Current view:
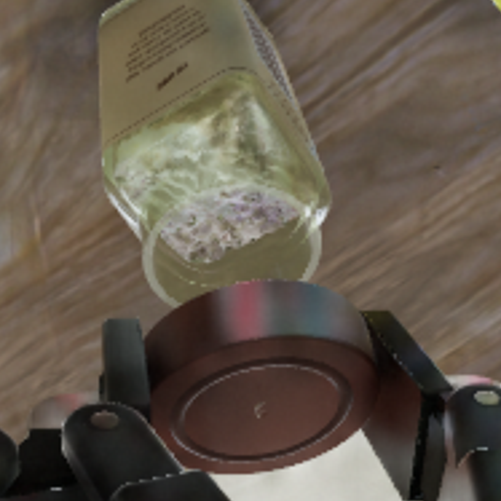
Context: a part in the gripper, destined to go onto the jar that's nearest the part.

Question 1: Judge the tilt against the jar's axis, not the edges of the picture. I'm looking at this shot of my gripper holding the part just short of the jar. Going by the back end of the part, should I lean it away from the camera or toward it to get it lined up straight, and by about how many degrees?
Toward the camera, 5°
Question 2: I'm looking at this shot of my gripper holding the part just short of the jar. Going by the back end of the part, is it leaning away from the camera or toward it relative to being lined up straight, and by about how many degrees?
Away from the camera, 5°
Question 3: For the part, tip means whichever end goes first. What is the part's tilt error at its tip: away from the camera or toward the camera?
The tip is off by 5° toward the camera.
